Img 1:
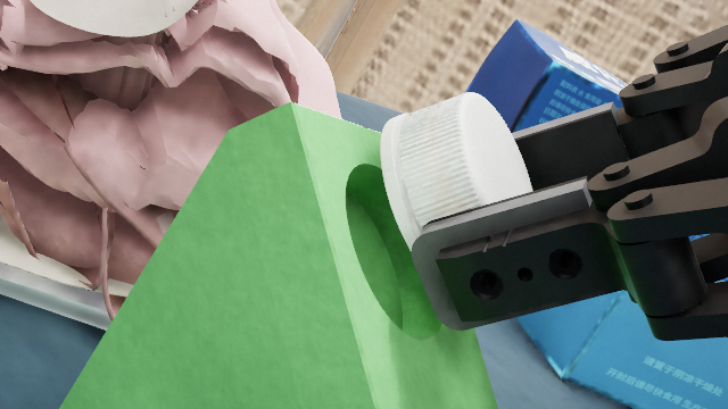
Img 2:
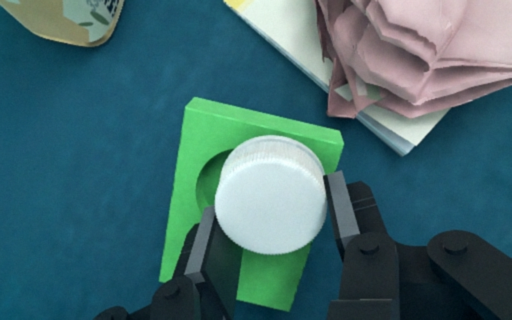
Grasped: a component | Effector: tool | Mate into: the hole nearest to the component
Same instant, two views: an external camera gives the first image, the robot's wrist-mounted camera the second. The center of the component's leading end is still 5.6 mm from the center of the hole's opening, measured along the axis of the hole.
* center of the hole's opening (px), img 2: [245, 195]
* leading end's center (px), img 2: [272, 183]
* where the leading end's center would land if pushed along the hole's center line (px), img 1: [401, 210]
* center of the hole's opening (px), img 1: [396, 251]
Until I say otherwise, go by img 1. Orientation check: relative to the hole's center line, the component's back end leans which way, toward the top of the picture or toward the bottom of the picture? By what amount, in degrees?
down, 2 deg
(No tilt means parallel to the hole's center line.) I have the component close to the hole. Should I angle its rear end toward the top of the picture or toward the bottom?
Top
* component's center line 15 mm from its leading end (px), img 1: [487, 178]
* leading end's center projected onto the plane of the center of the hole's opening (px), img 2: [273, 177]
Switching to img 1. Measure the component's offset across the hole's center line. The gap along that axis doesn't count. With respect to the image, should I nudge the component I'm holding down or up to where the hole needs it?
down
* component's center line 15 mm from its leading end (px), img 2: [270, 205]
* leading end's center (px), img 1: [423, 201]
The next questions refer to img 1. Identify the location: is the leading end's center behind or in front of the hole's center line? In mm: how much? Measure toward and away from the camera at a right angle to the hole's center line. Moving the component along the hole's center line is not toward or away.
behind, 10.8 mm
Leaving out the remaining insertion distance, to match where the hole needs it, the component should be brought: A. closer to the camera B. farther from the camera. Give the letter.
A
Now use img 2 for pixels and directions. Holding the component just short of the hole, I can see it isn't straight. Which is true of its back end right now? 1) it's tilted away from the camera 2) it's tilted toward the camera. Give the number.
1
